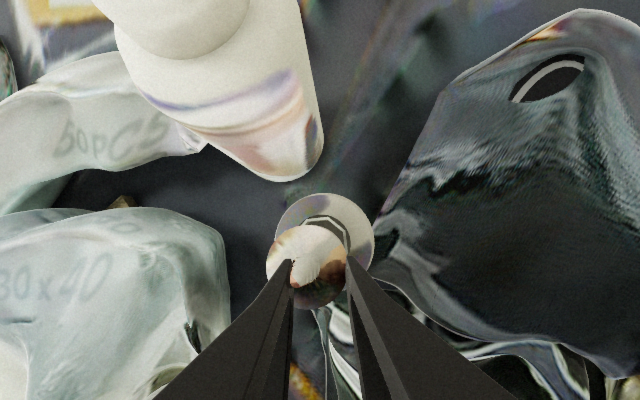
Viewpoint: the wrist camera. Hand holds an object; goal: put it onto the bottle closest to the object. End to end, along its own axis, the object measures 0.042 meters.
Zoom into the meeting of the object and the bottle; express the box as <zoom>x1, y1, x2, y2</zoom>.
<zoom>210, 190, 370, 350</zoom>
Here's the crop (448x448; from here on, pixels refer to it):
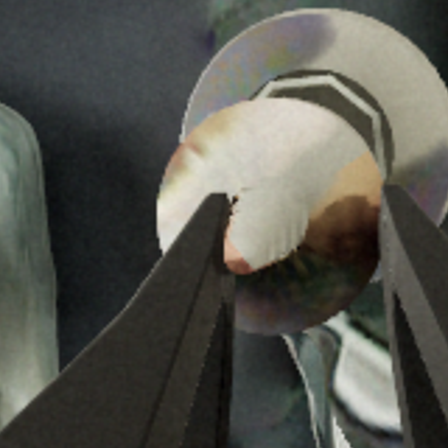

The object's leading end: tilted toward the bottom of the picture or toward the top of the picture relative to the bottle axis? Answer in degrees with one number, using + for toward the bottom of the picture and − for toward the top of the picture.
-2

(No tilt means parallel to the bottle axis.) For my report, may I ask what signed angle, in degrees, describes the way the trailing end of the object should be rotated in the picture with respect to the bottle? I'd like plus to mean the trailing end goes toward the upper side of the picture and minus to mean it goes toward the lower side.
+2°

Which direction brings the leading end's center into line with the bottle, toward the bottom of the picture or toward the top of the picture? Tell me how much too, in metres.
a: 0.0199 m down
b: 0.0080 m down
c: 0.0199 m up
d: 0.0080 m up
d

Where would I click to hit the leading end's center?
(279, 202)

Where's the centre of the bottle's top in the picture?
(307, 153)

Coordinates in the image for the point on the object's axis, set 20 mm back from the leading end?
(265, 223)

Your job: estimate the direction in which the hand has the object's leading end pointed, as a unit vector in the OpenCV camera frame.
[0.07, 0.09, 0.99]

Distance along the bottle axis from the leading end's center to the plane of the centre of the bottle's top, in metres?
Can't tell exactly when looking along the axis: probably 0.0010 to 0.0160 m. A look from the side would settle it.

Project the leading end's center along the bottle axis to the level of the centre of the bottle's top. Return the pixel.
(287, 194)

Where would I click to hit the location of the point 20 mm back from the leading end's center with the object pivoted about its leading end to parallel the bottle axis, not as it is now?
(264, 219)

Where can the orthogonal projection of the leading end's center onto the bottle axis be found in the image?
(302, 157)
